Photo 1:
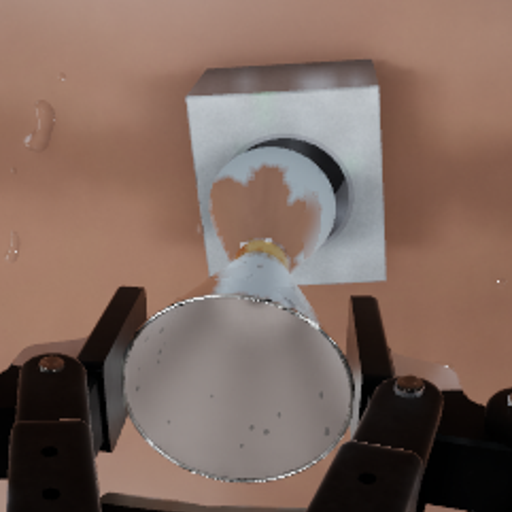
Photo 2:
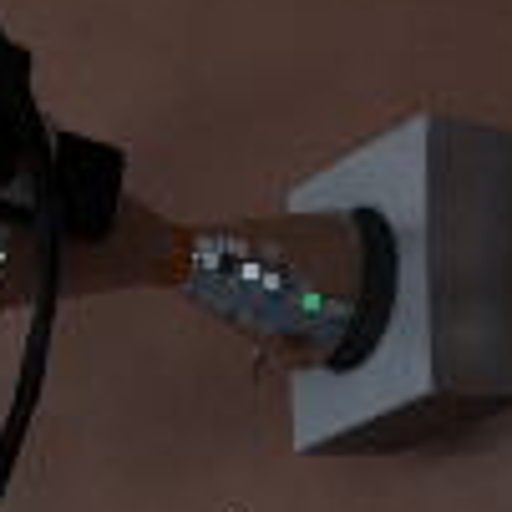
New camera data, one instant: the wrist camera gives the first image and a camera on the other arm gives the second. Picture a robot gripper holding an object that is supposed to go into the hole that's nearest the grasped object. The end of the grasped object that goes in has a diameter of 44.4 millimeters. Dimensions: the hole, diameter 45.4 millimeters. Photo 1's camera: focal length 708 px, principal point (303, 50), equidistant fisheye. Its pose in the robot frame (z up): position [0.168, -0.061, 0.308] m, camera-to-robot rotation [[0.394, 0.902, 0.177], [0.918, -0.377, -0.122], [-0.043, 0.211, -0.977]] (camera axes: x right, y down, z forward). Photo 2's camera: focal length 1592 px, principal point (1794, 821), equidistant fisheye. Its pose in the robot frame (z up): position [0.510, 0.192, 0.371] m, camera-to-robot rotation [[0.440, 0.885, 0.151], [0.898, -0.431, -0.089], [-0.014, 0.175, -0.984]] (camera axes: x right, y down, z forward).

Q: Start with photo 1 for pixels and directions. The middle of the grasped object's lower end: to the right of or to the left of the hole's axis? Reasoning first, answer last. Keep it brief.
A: Leading end at (272, 207), hole at (286, 196)
Gap along the axis ≈ 10.0 mm
Pushed straight in, it lands at (274, 196)
Its miss has a component of 11.7 px to the left
Scale that way ≈ 2.76 px/mm
Offset = 11.7 / 2.76 = 4.2 mm
Answer: Left
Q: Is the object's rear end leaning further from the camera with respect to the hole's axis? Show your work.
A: Leading end at (272, 207)
50 mm back along its center line: (260, 266)
If it were straight, that would be at (257, 280)
The difference has a component of 14.3 px nearer to the camera
At about 2.98 px/mm, that's 14.3 / 2.98 = 4.8 mm
Its rear end leans asin(4.8 / 50) = 6° that way, so its leading end points further from the camera
Answer: No
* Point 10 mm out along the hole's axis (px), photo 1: (284, 208)
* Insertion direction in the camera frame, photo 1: [0.04, -0.21, 0.98]
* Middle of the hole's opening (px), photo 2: (350, 289)
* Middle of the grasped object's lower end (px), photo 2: (316, 290)
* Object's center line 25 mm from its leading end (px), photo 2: (250, 274)
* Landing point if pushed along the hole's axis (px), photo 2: (341, 292)
